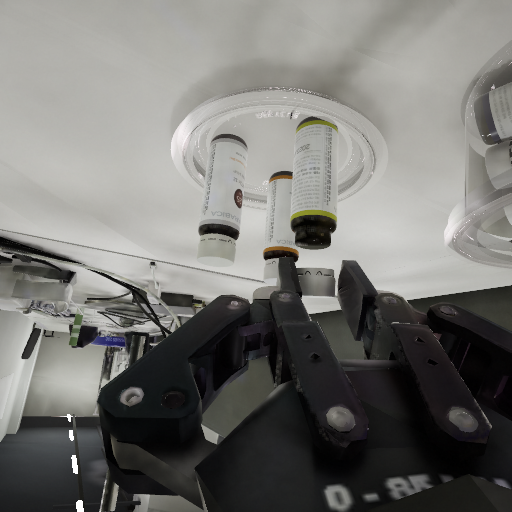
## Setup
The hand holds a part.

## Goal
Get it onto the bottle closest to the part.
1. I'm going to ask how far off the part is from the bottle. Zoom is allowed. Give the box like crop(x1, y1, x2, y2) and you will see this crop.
crop(240, 210, 340, 310)
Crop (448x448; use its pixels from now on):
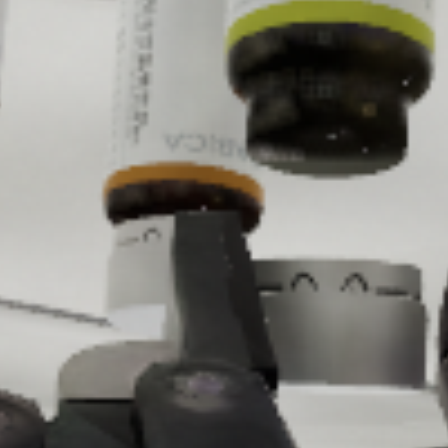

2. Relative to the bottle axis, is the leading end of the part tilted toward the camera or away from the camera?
toward

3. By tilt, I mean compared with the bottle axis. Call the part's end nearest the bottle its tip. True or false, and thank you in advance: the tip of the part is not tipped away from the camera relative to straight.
True

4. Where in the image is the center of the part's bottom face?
(327, 267)

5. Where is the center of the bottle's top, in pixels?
(325, 152)

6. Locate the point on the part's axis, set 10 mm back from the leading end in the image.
(325, 357)

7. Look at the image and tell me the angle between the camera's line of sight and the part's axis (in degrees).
84°

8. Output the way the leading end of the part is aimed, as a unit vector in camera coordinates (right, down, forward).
[0.04, -0.99, 0.14]

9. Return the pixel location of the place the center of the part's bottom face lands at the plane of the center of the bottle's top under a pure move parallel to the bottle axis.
(331, 152)

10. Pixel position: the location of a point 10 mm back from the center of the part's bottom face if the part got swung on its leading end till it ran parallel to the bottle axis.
(324, 355)
